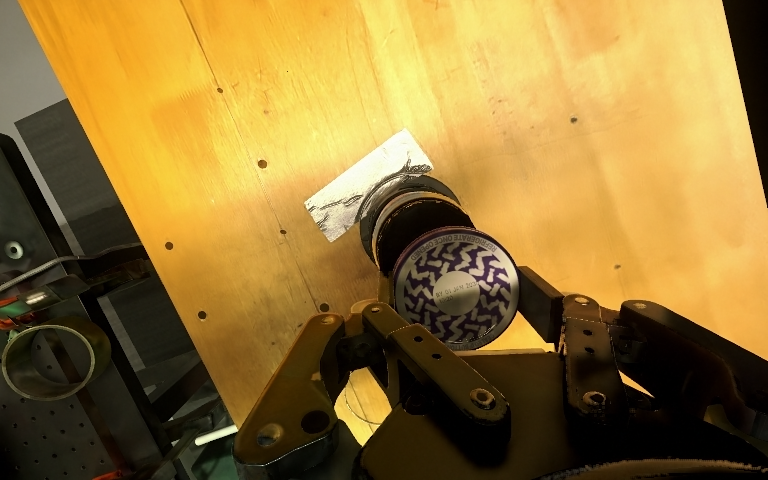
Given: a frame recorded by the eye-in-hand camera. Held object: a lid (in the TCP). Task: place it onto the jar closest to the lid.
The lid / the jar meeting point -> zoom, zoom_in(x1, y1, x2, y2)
zoom_in(270, 130, 530, 390)
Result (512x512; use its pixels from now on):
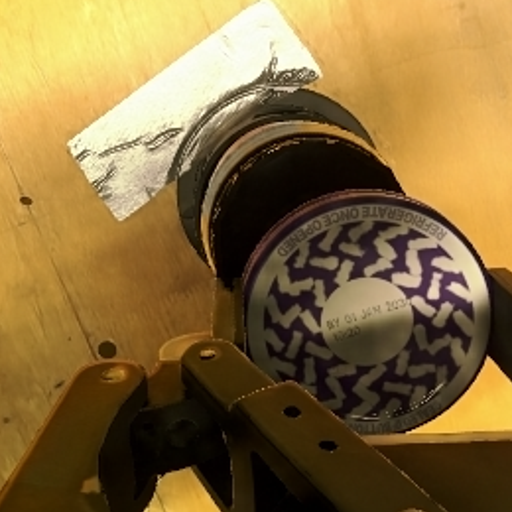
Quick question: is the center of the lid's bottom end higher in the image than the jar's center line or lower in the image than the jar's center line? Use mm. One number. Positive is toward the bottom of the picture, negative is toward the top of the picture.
+16
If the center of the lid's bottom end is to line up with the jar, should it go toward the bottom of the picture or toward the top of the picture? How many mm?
up, 16 mm
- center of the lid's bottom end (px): (360, 311)
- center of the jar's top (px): (315, 244)
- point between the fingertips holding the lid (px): (353, 293)
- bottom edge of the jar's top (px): (313, 344)
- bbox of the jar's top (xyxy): [213, 142, 418, 342]
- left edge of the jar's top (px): (211, 244)
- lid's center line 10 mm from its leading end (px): (368, 324)
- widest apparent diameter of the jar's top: 210 px
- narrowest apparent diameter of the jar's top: 200 px
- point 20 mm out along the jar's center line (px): (324, 260)
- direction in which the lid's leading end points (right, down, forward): [0.02, -0.17, 0.99]
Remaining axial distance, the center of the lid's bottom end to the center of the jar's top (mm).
Hard to tell when looking along the axis: probably 0 to 17 mm. A look from the side would settle it.
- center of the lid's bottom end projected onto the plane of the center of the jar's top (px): (351, 297)
